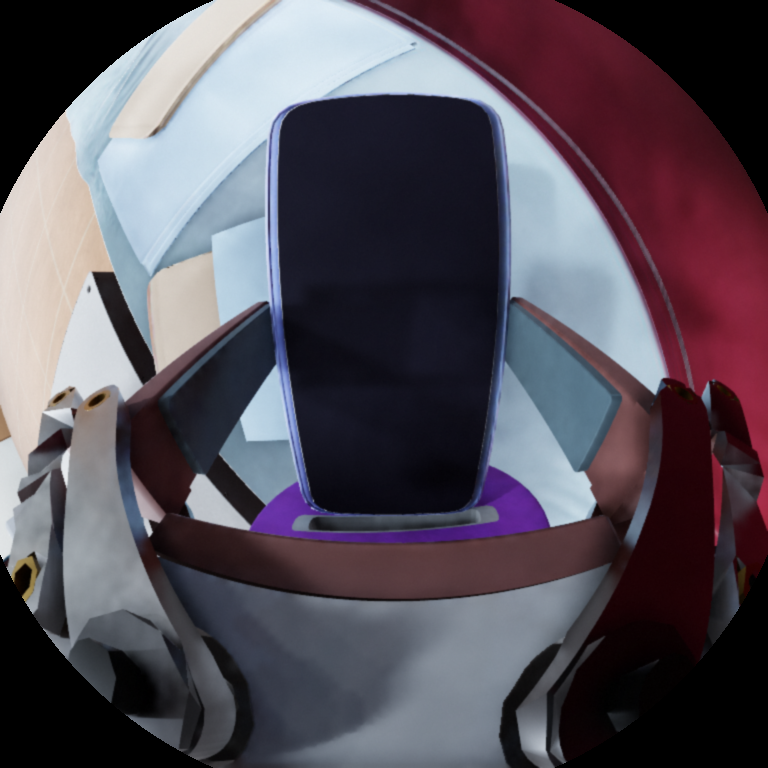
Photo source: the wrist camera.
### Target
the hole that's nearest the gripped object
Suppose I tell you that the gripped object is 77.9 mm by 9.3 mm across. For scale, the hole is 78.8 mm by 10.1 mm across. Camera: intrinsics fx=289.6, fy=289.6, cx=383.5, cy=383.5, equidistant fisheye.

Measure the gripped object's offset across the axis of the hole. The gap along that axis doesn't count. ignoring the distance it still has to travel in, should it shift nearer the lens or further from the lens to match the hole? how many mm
nearer the lens, 2 mm

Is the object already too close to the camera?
No

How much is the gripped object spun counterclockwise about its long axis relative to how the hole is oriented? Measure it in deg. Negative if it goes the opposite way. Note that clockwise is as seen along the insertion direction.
+1.4

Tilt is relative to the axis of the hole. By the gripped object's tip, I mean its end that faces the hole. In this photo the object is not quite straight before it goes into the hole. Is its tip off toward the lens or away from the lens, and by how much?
Away from the lens, 7.2°

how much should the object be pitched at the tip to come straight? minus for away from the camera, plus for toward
+7.2°

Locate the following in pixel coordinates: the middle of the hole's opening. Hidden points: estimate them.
(393, 522)

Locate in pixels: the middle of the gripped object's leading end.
(392, 510)

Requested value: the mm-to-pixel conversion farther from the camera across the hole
1.4

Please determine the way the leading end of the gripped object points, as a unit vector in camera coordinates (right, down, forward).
[0.02, 0.93, 0.36]

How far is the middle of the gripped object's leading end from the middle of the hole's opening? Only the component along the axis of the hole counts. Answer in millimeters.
5 mm

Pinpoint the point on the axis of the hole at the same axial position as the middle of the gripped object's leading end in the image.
(392, 514)

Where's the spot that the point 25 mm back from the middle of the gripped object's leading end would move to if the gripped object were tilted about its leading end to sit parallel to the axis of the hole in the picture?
(386, 463)

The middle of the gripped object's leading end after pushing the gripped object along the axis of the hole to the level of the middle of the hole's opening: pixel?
(393, 519)

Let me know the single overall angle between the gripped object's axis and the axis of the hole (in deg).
8.4
